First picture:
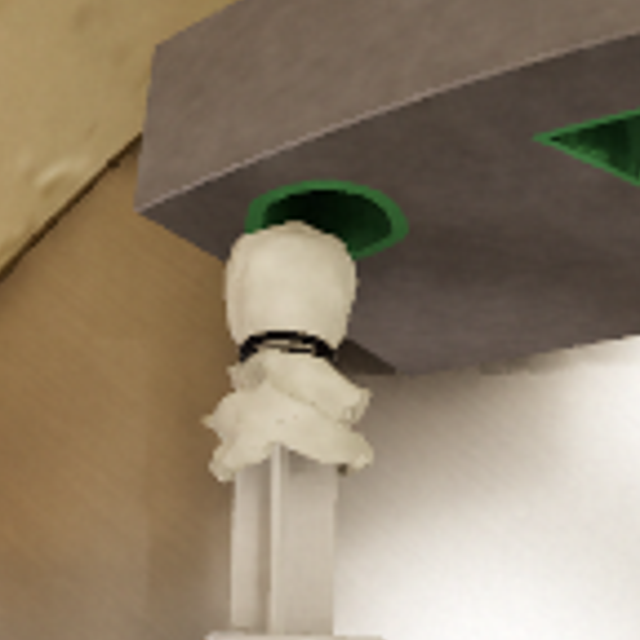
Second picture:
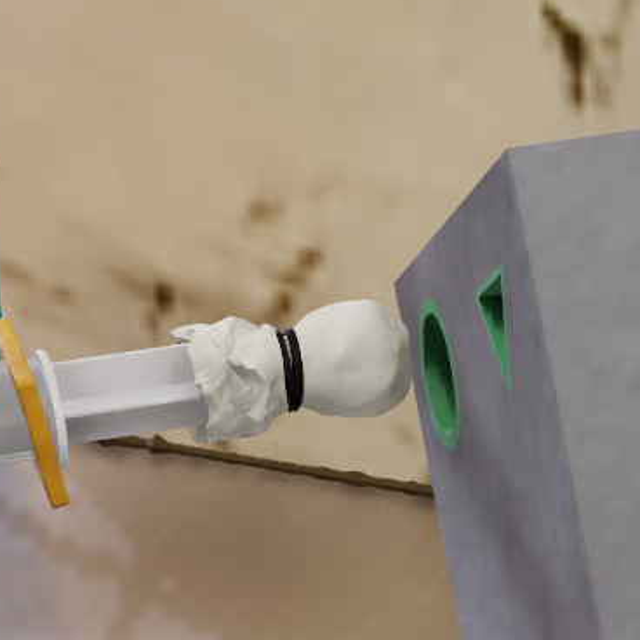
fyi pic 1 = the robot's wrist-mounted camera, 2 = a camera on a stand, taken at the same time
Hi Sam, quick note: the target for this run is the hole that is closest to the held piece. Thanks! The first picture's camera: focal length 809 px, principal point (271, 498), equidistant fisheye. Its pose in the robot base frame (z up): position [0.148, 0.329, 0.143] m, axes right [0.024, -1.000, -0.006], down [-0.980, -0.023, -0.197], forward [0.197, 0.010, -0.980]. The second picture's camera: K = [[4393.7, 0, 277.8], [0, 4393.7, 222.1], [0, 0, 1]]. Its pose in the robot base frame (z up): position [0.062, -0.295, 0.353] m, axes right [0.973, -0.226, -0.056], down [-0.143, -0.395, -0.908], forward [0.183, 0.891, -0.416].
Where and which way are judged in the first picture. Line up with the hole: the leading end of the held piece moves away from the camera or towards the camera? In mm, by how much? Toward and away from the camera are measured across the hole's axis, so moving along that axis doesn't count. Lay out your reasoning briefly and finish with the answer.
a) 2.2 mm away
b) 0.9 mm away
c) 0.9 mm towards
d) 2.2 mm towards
The first picture: leading end at (292, 237), hole at (326, 224)
The second picture: leading end at (408, 353), hole at (439, 375)
Let g be the gap along the axis, d the offset away from the first picture's camera, and s the offset to the right in the first picture
s ≈ -5.2 mm
In the first picture it looks 2.0 mm out along the axis: 0.86 g + 0.51 d + 0.01 s = 2.0
In the second picture it looks -4.2 mm across the axis (down is positive): 0.9 d + 0.43 s = -4.2
Solving: g = 3.7 mm, d = -2.2 mm
So: a

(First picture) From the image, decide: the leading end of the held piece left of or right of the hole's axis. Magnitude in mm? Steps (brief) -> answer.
Leading end at (292, 237), hole at (326, 224)
Gap along the axis ≈ 3.7 mm
Pushed straight in, it lands at (292, 217)
Its miss has a component of 33.8 px left
Scale that way ≈ 6.54 px/mm
Offset = 33.8 / 6.54 = 5.2 mm
So: 5.2 mm left
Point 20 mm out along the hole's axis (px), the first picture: (326, 342)
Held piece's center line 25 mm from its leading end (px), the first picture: (289, 392)
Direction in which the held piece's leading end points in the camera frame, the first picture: [0.02, -0.98, 0.20]
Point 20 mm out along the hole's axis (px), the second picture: (319, 393)
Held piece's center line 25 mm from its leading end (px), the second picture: (258, 376)
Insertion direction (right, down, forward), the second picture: [0.97, -0.14, 0.18]
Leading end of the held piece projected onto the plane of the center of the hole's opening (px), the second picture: (430, 350)

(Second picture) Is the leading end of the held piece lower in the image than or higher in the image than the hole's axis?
Higher

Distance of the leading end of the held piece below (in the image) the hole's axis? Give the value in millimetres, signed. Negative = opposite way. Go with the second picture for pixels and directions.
-4.2
